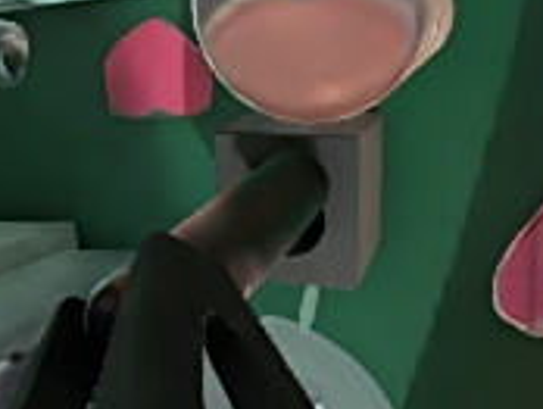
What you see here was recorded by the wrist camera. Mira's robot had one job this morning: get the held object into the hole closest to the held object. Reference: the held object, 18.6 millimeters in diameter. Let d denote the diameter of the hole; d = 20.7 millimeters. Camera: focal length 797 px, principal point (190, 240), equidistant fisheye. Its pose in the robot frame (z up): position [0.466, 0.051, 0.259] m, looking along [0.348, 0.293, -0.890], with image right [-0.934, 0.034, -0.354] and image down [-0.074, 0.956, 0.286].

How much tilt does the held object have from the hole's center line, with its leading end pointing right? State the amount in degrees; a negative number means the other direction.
0.0
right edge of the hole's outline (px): (325, 223)
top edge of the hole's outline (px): (288, 181)
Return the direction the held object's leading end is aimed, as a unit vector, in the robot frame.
[0.00, 0.00, -1.00]
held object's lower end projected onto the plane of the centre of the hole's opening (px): (296, 184)
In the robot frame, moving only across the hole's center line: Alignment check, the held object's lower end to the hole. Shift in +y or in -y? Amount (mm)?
+y, 10 mm
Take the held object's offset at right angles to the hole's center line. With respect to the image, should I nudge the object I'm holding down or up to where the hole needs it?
down
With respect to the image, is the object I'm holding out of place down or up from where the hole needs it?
up
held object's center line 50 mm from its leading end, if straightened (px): (238, 239)
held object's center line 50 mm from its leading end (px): (237, 239)
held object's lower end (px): (295, 185)
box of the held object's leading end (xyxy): [261, 150, 330, 219]
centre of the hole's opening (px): (287, 219)
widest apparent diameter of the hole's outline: 77 px
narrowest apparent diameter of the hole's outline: 72 px
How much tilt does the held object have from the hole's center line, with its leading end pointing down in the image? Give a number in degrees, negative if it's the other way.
0.1
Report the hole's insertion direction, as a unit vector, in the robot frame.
[0.00, 0.00, -1.00]
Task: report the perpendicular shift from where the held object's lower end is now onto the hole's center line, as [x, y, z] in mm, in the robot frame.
[2.5, 9.9, 0.0]
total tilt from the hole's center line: 0.1 degrees
